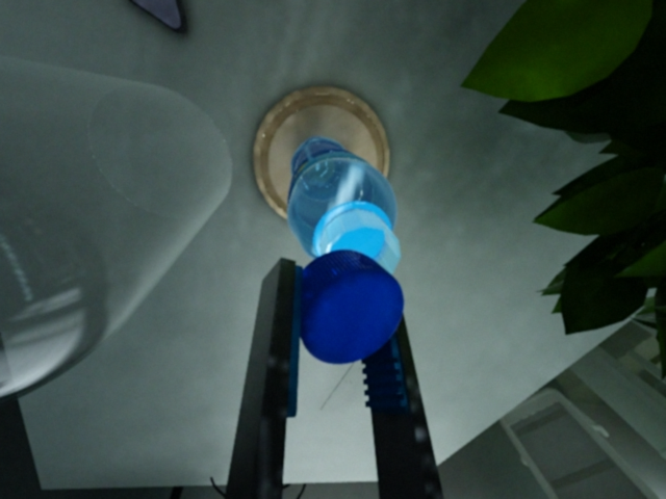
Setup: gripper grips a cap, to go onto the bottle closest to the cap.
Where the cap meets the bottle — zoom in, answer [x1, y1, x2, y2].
[210, 160, 440, 390]
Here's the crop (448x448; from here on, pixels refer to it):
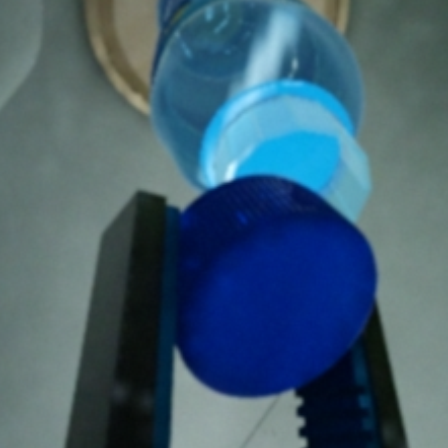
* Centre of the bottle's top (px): (296, 194)
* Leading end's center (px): (246, 257)
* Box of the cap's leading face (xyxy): [154, 172, 325, 332]
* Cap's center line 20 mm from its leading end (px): (288, 315)
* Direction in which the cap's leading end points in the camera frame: [-0.37, -0.37, 0.85]
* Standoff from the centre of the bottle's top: 9.8 mm
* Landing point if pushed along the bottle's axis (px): (240, 230)
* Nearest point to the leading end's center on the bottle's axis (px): (308, 219)
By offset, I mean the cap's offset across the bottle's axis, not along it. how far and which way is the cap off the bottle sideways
15.3 mm left
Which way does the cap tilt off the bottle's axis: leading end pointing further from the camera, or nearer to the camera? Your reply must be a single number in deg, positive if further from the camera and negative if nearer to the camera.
1.9
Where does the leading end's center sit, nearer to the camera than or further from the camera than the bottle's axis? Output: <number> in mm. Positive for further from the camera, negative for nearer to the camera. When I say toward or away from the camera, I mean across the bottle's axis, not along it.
4.6
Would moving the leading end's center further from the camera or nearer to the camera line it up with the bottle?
Nearer
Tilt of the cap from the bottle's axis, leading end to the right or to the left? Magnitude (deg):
Left, 14.9°
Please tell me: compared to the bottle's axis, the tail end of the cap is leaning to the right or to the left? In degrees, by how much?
Right, 14.9°
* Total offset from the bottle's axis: 16.0 mm
